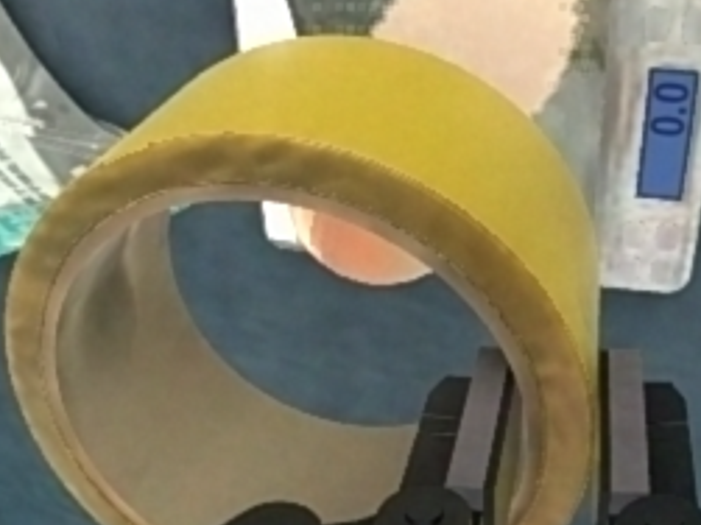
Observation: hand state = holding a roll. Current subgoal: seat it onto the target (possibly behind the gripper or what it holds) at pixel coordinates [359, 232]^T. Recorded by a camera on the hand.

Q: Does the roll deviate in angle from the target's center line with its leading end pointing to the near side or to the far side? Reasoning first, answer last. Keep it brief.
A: If it were straight, the roll would be seen about 45° from end-on
It's seen about 32° from end-on
Its tail end leans 45 - 32 = 13° to the near side, so its leading end points to the far side
Final answer: far side
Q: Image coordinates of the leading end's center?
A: (350, 271)
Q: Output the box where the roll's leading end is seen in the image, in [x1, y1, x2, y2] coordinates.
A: [125, 35, 598, 461]
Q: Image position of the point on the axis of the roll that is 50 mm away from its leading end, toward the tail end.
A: (280, 415)
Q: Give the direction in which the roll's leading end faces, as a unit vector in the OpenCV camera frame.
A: [0.20, -0.31, 0.93]
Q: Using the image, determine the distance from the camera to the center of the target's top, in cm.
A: 22.0 cm
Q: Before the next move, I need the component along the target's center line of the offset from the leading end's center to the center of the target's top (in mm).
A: 15.0 mm
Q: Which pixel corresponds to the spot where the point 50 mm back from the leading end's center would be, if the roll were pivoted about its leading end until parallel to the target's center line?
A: (265, 455)
